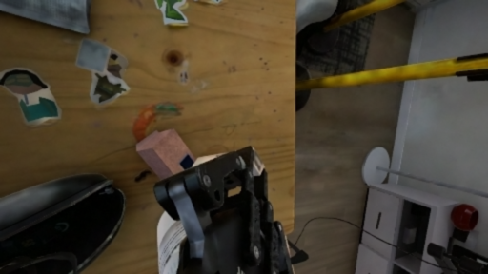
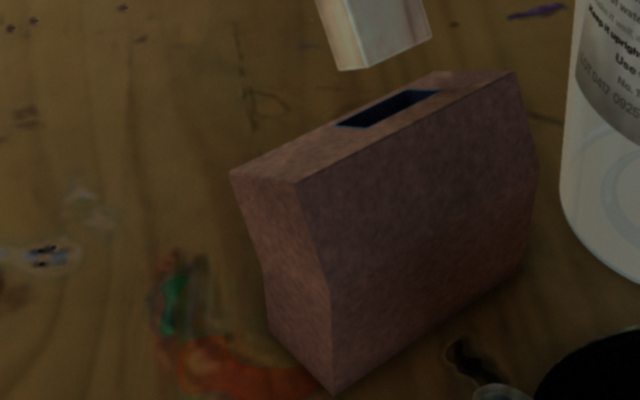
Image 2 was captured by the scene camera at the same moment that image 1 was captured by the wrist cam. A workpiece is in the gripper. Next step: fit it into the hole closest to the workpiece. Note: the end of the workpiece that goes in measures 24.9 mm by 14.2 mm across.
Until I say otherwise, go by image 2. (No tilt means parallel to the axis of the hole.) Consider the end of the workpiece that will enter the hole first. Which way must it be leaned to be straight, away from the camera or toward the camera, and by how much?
Away from the camera, 2.5°
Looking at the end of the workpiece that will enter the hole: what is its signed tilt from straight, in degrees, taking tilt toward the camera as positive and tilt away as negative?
2.5°
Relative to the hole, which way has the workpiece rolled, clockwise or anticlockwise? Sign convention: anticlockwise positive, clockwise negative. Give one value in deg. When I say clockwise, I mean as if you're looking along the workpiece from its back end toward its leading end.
2.6
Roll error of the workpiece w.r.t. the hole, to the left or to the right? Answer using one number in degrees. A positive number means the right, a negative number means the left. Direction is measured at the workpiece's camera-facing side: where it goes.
2.6
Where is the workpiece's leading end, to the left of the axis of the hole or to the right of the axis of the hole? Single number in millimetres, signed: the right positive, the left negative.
4.0
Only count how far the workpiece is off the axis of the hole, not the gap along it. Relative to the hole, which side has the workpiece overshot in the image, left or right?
Right
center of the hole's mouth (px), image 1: [190, 167]
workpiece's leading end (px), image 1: [201, 169]
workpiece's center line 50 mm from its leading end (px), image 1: [236, 164]
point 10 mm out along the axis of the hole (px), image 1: [196, 166]
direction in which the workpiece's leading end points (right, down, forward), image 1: [-0.82, 0.18, 0.55]
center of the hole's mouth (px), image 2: [387, 108]
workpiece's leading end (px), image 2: [385, 54]
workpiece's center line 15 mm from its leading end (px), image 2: [369, 3]
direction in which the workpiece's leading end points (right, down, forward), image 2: [0.32, 0.91, 0.27]
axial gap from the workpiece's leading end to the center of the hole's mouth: 13.9 mm
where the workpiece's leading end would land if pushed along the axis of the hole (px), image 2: [399, 101]
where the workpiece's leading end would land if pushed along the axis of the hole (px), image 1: [192, 170]
